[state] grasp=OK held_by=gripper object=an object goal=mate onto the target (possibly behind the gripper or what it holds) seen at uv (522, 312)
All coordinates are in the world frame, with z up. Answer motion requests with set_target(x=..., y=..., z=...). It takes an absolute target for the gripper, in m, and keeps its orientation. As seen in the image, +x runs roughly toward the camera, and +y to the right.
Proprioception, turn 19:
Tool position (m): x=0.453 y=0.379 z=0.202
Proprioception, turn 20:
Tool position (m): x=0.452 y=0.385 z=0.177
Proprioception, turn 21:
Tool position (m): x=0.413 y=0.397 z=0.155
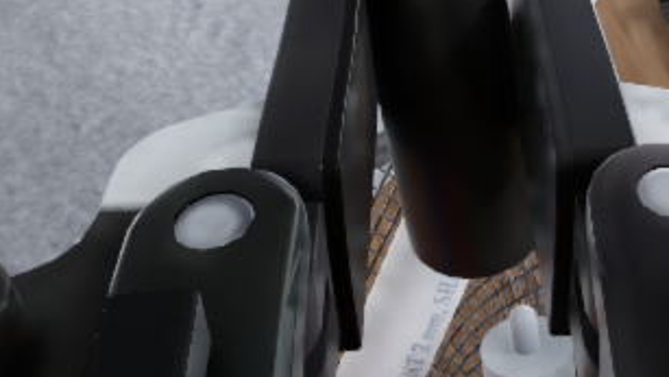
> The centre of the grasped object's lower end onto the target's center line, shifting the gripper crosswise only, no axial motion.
set_target(x=0.412, y=0.403, z=0.155)
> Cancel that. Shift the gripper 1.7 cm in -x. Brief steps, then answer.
Now at x=0.413 y=0.397 z=0.155
Move by x=-0.017 y=0.000 z=0.000
x: 0.413 - 0.017 = 0.396
y: 0.397 + 0.000 = 0.397
z: 0.155 + 0.000 = 0.155
=> set_target(x=0.396, y=0.397, z=0.155)
